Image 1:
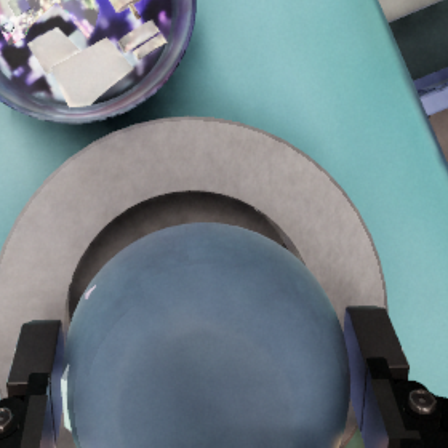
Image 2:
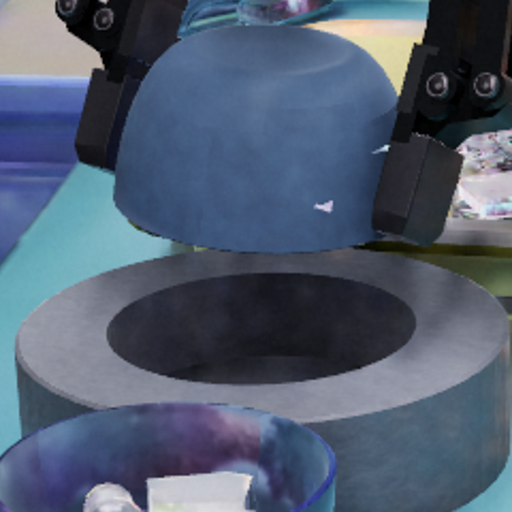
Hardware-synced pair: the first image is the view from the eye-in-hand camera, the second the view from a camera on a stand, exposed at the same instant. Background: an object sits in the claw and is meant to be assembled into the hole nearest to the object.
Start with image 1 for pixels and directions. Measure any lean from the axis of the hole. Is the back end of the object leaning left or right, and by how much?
Left, 4°
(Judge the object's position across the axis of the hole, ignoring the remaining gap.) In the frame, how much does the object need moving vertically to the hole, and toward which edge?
4 mm, toward the top edge
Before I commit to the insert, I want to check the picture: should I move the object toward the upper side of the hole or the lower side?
Move it toward the upper side in the picture.
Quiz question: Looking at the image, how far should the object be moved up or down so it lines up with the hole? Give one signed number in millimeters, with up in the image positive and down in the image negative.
+4 mm
